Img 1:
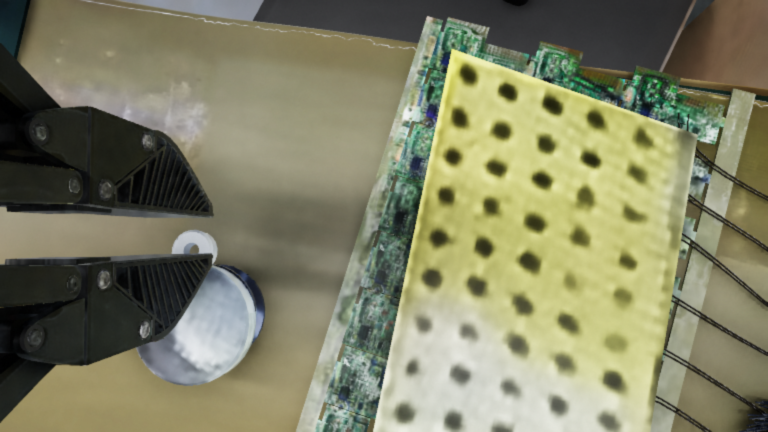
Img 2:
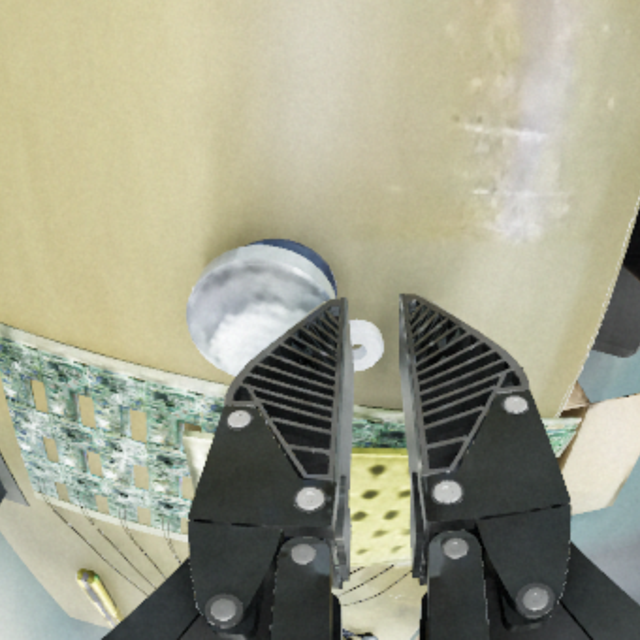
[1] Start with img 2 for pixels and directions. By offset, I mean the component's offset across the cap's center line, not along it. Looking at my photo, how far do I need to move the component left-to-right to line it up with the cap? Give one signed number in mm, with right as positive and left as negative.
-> -27.7 mm
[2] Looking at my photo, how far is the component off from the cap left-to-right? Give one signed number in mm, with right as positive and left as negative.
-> +27.7 mm
